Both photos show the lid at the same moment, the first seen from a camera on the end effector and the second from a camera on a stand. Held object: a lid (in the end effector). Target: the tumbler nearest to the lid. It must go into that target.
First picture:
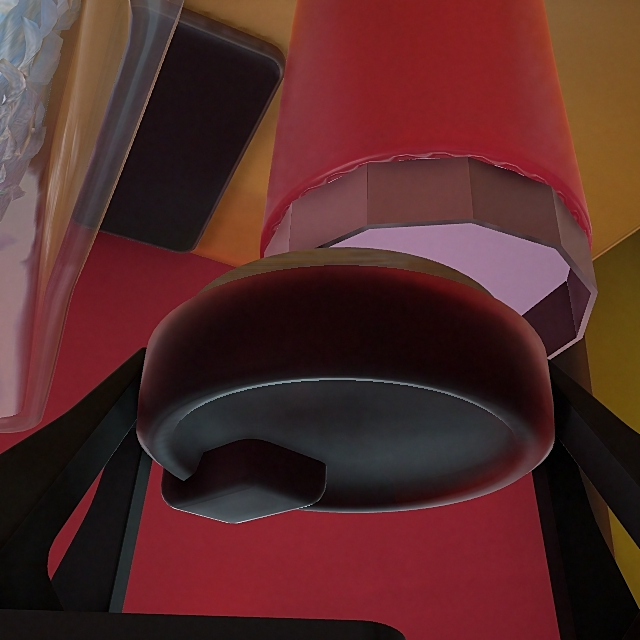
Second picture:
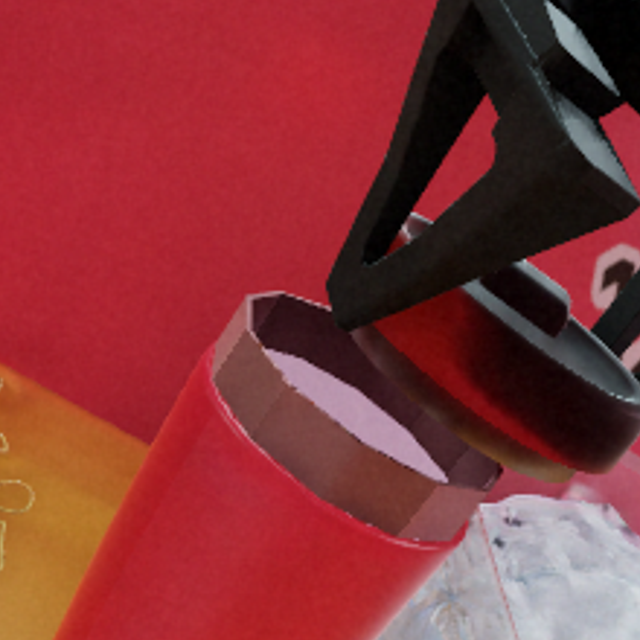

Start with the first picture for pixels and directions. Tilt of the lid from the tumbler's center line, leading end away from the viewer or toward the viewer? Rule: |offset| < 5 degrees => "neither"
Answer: neither
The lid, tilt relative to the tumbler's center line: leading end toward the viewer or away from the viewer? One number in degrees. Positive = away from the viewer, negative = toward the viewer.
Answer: -1
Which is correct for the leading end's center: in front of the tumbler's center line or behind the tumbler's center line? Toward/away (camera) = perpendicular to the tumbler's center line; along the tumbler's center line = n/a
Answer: in front
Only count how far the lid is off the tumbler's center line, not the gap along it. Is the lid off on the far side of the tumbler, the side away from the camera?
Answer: No
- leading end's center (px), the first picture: (344, 343)
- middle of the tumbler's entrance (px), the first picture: (423, 321)
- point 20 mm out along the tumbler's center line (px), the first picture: (427, 398)
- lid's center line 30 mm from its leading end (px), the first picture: (341, 473)
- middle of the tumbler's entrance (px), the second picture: (376, 385)
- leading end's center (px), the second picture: (461, 388)
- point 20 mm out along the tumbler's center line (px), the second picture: (424, 321)
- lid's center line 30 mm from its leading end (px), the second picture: (532, 295)
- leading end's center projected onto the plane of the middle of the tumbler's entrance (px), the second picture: (438, 417)
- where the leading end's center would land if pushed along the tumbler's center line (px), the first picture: (344, 306)
